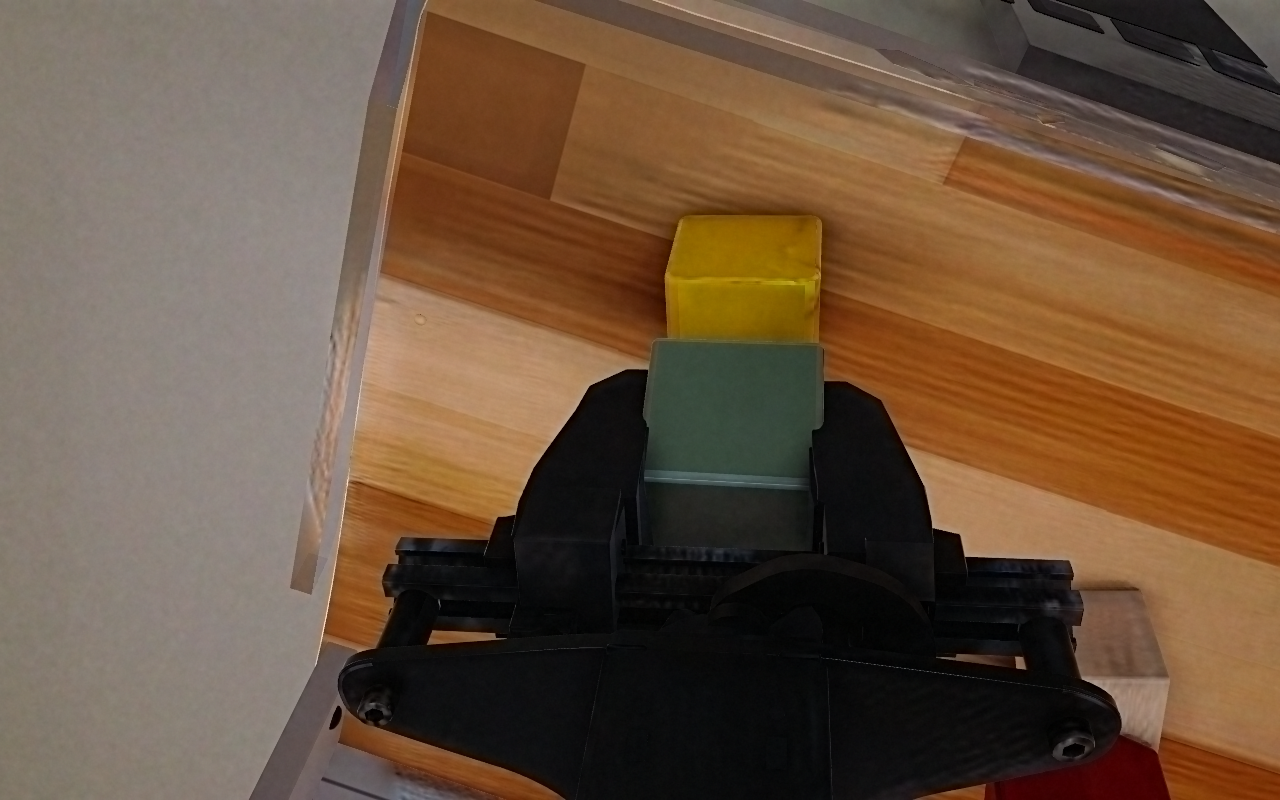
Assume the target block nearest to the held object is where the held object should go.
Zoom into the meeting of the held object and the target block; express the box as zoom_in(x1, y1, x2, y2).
zoom_in(490, 180, 960, 650)
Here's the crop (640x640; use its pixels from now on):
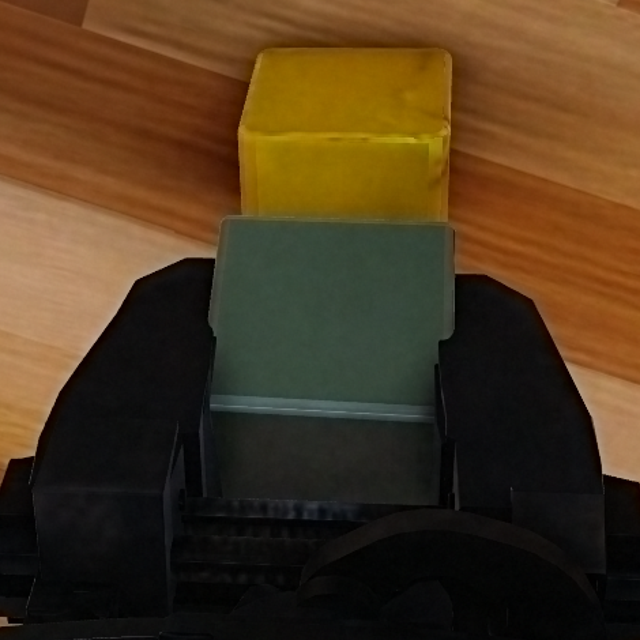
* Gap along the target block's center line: 15 mm
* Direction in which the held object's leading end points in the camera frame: [0.11, -0.78, 0.62]
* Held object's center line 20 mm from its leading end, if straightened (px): (325, 375)
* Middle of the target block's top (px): (342, 228)

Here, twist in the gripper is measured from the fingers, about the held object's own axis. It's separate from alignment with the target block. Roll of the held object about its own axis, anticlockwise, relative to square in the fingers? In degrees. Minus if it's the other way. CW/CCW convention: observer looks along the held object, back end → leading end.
-1
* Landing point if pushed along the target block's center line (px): (344, 229)
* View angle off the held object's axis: 51°

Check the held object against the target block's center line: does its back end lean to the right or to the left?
Right

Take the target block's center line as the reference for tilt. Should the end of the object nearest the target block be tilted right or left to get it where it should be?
right

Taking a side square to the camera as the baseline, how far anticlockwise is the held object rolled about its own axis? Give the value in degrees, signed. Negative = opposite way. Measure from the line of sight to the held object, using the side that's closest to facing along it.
3

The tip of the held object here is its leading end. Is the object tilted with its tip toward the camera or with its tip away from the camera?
It's tilted 18° with its tip toward the camera.

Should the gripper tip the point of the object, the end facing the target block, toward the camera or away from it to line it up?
Away from it
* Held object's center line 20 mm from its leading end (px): (327, 410)
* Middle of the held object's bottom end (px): (337, 286)
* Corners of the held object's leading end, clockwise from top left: (221, 208), (456, 217), (442, 358), (232, 348)

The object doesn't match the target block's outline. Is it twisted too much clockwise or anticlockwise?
clockwise

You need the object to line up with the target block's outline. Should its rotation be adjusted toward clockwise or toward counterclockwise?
It should be adjusted toward counterclockwise.
